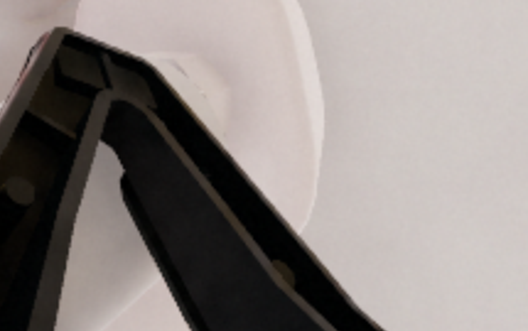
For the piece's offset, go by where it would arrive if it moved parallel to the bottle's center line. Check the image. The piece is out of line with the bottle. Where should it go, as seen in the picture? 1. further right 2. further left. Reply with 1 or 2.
2
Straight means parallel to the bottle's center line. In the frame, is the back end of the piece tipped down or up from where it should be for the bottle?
down
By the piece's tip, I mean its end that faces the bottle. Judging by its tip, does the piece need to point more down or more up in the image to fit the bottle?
down
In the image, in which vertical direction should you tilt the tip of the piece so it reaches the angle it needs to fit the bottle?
Down
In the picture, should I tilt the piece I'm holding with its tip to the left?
Yes
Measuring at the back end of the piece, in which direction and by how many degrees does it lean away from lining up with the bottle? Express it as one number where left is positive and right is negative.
+19°
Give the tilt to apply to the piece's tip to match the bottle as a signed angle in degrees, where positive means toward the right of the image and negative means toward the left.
-19°
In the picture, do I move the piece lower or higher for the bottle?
Move it higher in the picture.
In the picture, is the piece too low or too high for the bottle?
It's too low in the picture.
